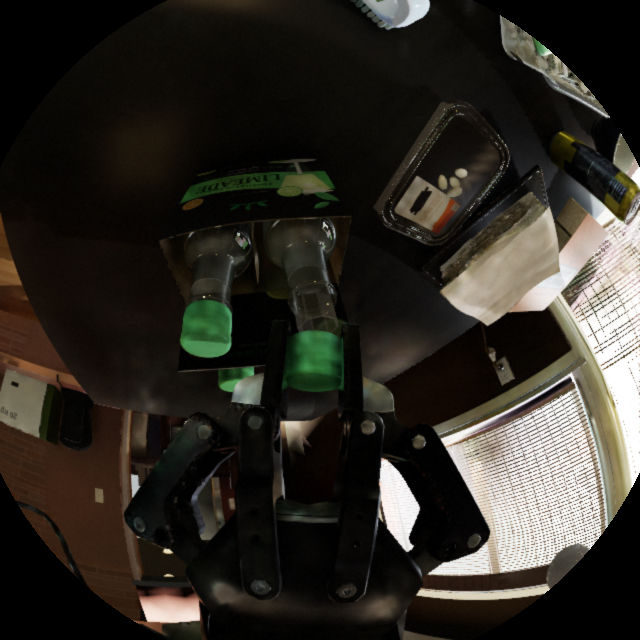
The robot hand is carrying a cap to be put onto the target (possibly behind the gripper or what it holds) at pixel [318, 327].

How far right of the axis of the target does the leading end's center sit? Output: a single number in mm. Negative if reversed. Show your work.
Leading end at (315, 344), target at (318, 327)
Gap along the axis ≈ 9.8 mm
Pushed straight on, it lands at (311, 326)
Its miss has a component of 6.6 px left
Scale that way ≈ 2.12 px/mm
Offset = 6.6 / 2.12 = 3.1 mm
Final answer: -3.1

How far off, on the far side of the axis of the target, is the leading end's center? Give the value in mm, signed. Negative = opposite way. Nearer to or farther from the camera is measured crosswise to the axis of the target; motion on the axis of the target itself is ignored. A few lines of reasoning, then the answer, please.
Leading end at (315, 344), target at (318, 327)
Gap along the axis ≈ 9.8 mm
Pushed straight on, it lands at (311, 326)
Its miss has a component of 2.3 px towards the camera
Scale that way ≈ 1.13 px/mm
Offset = 2.3 / 1.13 = 2.0 mm
Final answer: -2.0

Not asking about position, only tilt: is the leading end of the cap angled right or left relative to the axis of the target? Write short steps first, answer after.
Leading end at (315, 344)
10 mm back along its center line: (314, 365)
If it were straight, that would be at (319, 364)
The difference has a component of 4.7 px left
At about 2.33 px/mm, that's 4.7 / 2.33 = 2.0 mm
Its back end leans asin(2.0 / 10) = 12° that way, so its leading end points right
Final answer: Right
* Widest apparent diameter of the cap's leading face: 56 px
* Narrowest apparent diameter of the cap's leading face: 27 px
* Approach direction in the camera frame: [-0.18, -0.81, 0.55]
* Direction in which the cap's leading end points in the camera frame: [0.02, -0.83, 0.56]
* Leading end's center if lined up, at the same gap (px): (322, 345)
